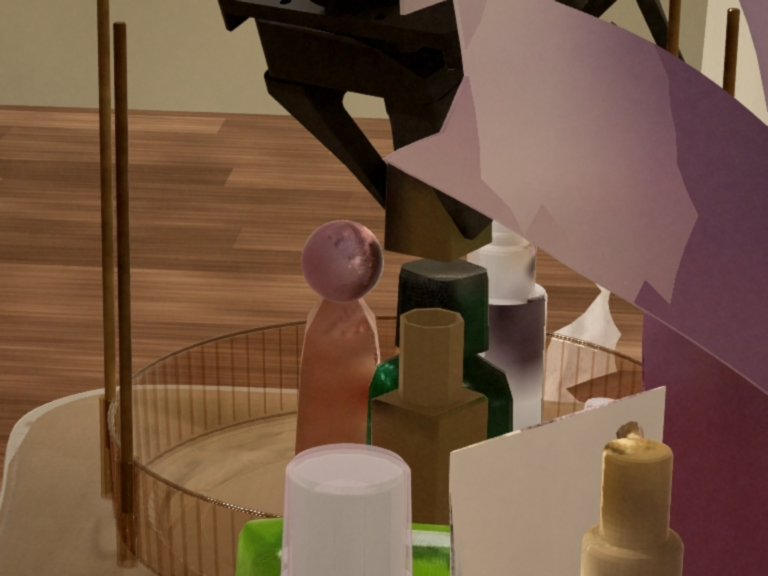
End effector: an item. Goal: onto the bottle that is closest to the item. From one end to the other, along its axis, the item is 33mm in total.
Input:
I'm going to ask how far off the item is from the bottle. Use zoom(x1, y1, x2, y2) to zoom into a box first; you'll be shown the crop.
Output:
zoom(320, 160, 520, 360)
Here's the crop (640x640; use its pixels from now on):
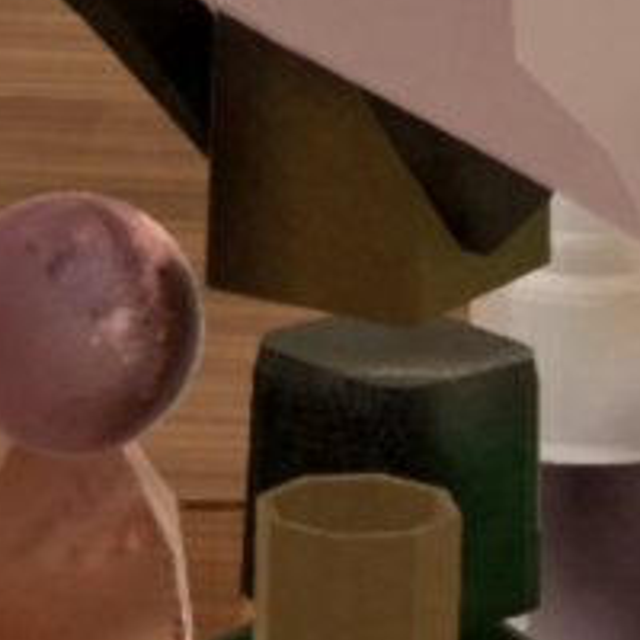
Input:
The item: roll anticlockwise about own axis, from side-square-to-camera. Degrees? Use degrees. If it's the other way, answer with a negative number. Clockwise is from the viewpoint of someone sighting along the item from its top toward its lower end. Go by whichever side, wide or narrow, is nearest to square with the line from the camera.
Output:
-32
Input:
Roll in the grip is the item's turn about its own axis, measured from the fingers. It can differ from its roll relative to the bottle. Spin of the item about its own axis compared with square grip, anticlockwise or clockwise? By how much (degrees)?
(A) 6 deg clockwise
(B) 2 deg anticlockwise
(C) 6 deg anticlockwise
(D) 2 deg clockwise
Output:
C
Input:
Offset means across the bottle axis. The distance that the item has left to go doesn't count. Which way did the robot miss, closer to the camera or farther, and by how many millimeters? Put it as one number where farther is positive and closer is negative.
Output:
-7 mm
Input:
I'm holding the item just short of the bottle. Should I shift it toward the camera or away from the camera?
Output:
I should shift it away from the camera.
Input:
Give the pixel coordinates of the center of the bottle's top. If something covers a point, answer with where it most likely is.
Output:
(358, 505)
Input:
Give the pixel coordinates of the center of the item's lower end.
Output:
(379, 273)
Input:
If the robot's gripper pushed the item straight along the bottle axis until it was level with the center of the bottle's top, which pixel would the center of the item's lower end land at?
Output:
(372, 525)
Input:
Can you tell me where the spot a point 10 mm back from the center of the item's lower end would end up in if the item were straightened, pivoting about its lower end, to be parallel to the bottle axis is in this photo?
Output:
(381, 186)
